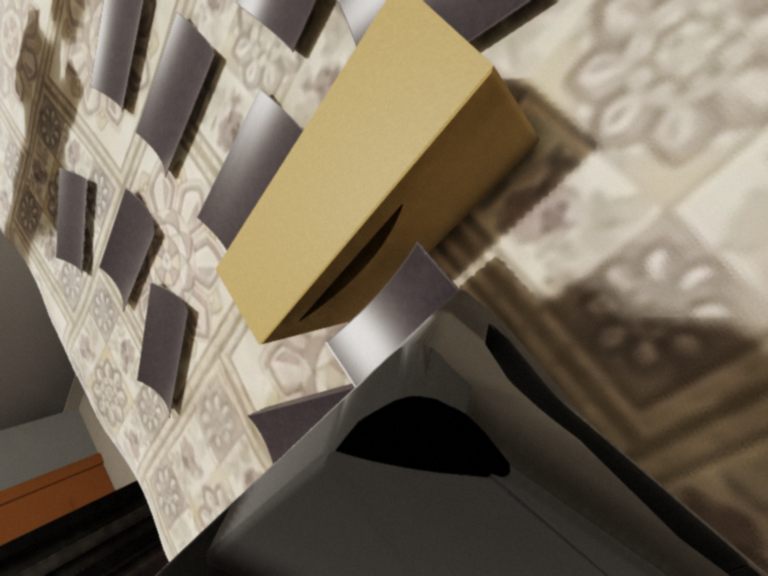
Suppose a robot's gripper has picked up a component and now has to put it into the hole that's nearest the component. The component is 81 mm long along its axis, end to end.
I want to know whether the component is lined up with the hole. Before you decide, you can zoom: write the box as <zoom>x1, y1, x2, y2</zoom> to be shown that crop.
<zoom>280, 170, 490, 380</zoom>
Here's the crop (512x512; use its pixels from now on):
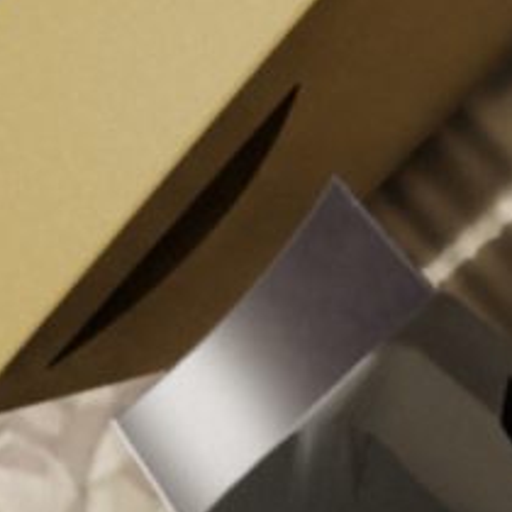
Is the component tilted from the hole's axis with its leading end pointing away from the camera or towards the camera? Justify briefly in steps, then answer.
Leading end at (224, 306)
10 mm back along its center line: (269, 366)
If it were straight, that would be at (268, 367)
The difference has a component of 0.5 px towards the camera
At about 1.61 px/mm, that's 0.5 / 1.61 = 0.3 mm
Its tail end leans asin(0.3 / 10) = 2° that way, so its leading end points away from the camera
Final answer: away
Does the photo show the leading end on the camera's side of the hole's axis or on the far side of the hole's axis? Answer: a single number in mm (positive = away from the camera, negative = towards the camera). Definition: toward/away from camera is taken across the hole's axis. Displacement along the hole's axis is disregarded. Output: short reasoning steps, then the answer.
Leading end at (224, 306), hole at (181, 240)
Gap along the axis ≈ 8.5 mm
Pushed straight in, it lands at (189, 257)
Its miss has a component of 17.7 px away from the camera
Scale that way ≈ 2.78 px/mm
Offset = 17.7 / 2.78 = 6.4 mm
Final answer: 6.4
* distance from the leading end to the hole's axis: 6.4 mm
